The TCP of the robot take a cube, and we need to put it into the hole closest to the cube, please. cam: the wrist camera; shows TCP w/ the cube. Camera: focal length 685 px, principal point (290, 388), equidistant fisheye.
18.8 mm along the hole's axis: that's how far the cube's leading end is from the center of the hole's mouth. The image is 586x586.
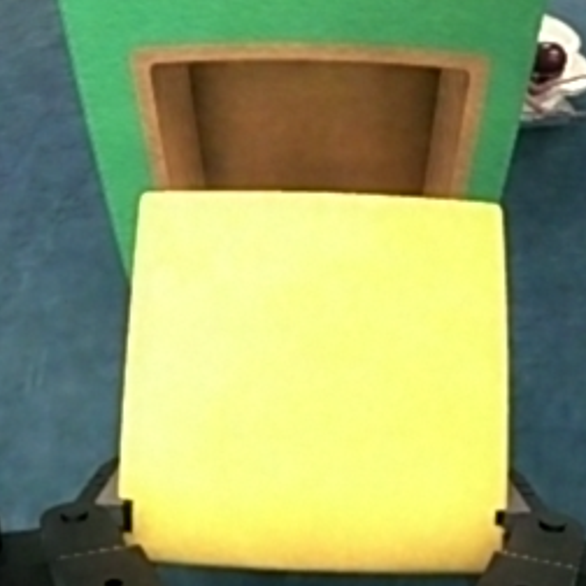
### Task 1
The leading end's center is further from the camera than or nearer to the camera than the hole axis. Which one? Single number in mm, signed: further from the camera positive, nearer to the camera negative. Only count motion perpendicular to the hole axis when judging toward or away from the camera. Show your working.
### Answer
Leading end at (317, 255), hole at (308, 186)
Gap along the axis ≈ 18.8 mm
Pushed straight in, it lands at (319, 204)
Its miss has a component of 17.6 px further from the camera
Scale that way ≈ 3.0 px/mm
Offset = 17.6 / 3.0 = 5.9 mm
Answer: 5.9
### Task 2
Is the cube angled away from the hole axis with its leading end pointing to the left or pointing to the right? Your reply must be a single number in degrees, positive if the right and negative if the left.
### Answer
-1
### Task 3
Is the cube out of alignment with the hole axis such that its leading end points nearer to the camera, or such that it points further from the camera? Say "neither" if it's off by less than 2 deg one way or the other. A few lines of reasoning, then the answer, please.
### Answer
If it were straight, the cube would be seen about 45° from end-on
It's seen about 70° from end-on
Its rear end leans 70 - 45 = 25° further from the camera, so its leading end points nearer to the camera
Answer: nearer
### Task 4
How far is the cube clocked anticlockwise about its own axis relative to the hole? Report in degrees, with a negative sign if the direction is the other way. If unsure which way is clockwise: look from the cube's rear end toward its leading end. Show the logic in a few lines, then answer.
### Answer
Across its leading end, its midline runs from (171, 252) to (461, 262)
Matched to the hole, that would run from (172, 253) to (462, 261)
So it's rolled about 1° clockwise
Answer: -1
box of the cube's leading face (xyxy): [140, 188, 503, 303]
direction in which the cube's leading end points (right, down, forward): [0.03, -0.99, 0.16]
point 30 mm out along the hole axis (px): (303, 271)
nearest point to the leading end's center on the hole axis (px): (305, 236)
